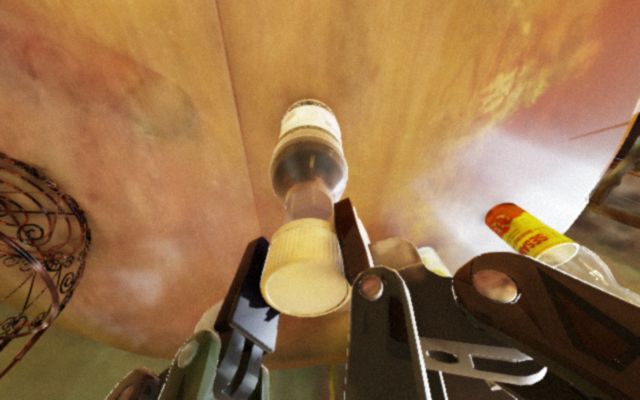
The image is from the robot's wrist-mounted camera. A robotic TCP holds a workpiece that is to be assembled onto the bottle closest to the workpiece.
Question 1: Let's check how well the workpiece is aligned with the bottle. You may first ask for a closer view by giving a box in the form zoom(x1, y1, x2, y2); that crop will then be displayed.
zoom(240, 160, 390, 310)
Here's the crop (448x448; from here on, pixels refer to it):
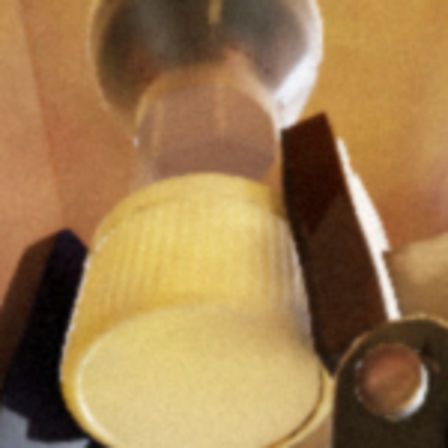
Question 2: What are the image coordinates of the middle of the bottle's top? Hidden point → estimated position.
x=216, y=204
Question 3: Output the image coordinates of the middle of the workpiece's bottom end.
x=207, y=268
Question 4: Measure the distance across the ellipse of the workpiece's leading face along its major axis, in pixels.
234 px
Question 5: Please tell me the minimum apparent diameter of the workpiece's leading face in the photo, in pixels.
173 px
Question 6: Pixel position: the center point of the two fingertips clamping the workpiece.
x=201, y=226
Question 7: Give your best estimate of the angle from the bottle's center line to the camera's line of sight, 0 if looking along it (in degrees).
40.0 degrees
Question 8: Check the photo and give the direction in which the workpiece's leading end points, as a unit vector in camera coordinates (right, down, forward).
[-0.04, -0.51, 0.86]
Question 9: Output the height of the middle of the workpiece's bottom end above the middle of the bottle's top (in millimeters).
11.7 mm
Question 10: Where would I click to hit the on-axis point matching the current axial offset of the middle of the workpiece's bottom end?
x=218, y=258
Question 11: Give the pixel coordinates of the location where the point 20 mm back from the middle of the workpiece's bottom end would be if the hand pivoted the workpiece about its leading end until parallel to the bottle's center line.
x=208, y=398
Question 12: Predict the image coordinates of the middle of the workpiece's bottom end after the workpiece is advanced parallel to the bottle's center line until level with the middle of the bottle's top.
x=206, y=214
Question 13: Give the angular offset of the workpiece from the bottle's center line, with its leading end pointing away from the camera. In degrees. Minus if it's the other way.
1.1
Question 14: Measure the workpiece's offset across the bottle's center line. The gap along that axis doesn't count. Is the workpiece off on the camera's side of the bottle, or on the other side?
the other side
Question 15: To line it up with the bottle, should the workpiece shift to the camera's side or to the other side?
the camera's side
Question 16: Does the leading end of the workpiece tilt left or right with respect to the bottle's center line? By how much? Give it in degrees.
Right, 0.9 degrees
